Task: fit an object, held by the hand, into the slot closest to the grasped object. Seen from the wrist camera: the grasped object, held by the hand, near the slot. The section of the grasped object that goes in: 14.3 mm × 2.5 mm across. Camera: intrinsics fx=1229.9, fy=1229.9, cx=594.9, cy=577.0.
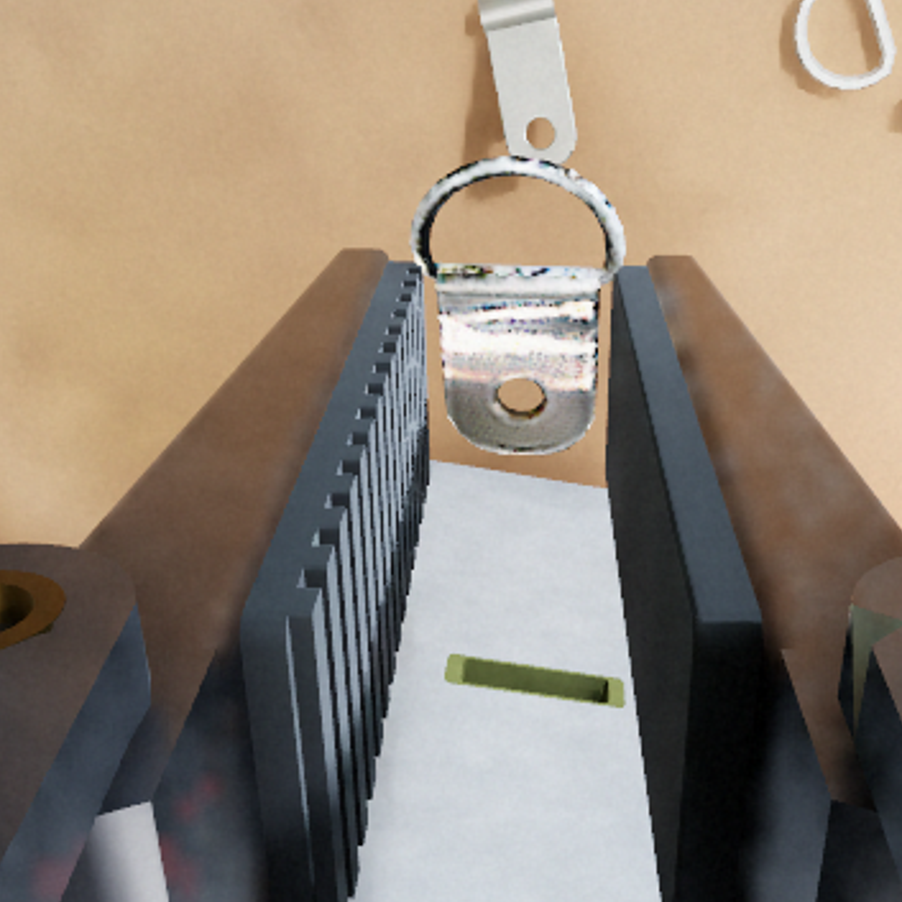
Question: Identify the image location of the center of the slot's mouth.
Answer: [536, 680]

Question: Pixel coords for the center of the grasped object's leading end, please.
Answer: [521, 452]

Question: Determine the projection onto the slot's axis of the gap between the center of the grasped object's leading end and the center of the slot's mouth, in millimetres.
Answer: 27 mm

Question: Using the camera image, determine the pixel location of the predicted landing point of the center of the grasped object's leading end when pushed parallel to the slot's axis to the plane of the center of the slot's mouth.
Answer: [484, 671]

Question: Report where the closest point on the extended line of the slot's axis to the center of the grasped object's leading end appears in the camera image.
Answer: [579, 463]

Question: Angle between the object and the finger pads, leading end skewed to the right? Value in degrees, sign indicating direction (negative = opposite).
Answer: +0.9

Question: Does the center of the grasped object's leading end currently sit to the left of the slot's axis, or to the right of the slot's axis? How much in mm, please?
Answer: left, 6 mm

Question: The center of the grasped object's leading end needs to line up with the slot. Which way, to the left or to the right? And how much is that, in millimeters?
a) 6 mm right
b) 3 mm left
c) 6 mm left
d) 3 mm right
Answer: a

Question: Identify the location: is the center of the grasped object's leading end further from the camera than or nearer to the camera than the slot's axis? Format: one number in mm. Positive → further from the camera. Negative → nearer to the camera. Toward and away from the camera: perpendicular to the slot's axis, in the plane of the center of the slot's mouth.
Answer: 0

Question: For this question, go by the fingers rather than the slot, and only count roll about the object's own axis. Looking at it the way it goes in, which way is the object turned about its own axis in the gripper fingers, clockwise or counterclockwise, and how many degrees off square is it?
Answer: 2.9° clockwise

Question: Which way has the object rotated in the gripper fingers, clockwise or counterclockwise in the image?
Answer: Clockwise

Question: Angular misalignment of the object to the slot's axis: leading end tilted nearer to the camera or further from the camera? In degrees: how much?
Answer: further, 13.6°

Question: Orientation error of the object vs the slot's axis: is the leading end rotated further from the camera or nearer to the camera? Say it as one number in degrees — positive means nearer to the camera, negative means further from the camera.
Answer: -13.6

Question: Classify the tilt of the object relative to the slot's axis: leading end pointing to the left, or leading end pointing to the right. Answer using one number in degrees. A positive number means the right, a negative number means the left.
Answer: +8.0

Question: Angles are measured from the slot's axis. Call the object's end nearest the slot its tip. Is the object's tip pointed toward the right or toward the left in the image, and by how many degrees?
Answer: Toward the right, 8.0°

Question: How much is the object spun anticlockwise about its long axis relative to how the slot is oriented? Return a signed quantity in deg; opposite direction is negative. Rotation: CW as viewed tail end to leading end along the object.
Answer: +0.3

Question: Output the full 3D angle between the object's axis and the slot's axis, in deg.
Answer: 15.8°
